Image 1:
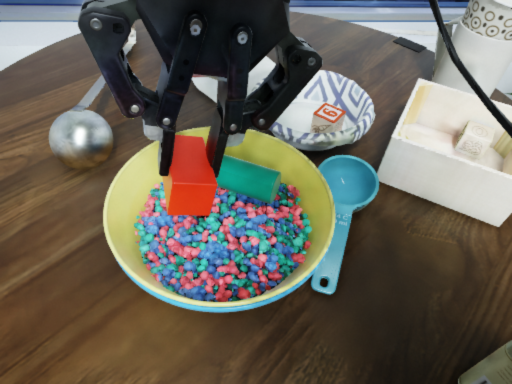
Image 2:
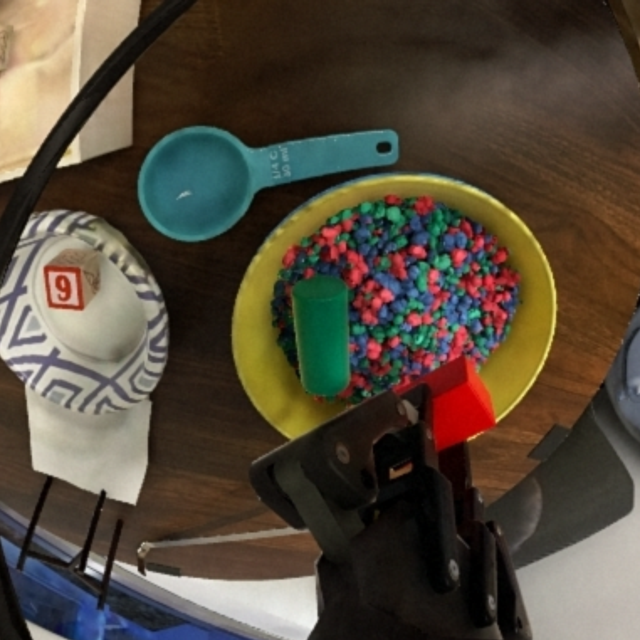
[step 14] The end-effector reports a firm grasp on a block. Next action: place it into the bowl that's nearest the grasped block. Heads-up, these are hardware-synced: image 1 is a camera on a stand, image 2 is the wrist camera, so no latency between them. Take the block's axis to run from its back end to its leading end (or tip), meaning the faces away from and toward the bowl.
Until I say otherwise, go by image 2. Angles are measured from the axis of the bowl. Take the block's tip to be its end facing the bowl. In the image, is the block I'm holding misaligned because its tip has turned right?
Yes
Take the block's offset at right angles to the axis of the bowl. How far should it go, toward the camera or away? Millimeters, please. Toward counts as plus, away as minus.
+28.6 mm
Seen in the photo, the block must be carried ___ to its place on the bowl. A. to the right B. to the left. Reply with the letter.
B
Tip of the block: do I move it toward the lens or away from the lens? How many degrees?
Toward the lens, 11°
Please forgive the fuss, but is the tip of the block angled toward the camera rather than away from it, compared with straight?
No
